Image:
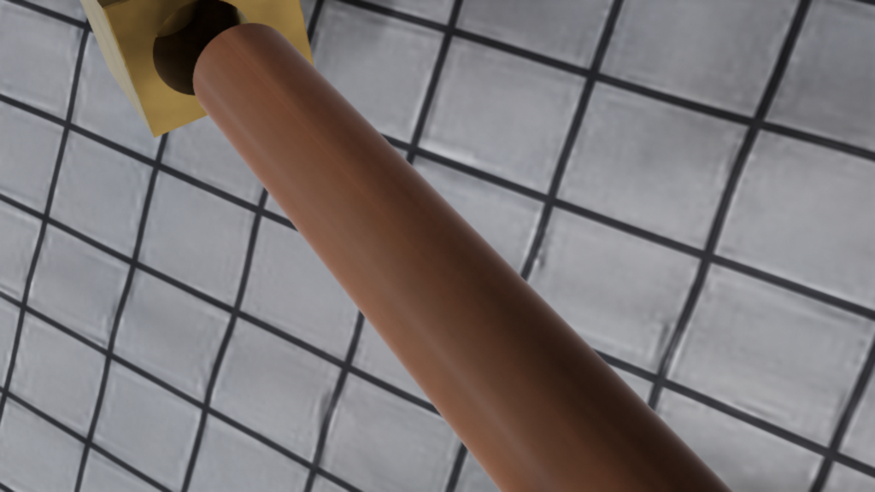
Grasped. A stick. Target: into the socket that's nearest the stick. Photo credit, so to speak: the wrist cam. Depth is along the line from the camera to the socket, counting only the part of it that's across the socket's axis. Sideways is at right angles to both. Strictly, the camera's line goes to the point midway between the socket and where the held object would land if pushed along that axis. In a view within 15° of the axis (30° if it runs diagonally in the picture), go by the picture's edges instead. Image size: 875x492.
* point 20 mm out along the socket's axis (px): [234, 84]
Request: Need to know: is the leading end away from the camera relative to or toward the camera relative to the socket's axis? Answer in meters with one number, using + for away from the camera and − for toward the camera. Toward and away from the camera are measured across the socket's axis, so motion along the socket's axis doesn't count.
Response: -0.0099
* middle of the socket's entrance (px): [204, 48]
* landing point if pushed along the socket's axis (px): [194, 14]
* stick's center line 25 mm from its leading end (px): [289, 124]
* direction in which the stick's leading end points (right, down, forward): [-0.54, -0.58, 0.61]
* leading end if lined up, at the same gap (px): [253, 107]
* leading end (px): [244, 72]
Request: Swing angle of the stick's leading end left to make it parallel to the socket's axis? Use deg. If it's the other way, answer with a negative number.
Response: 0
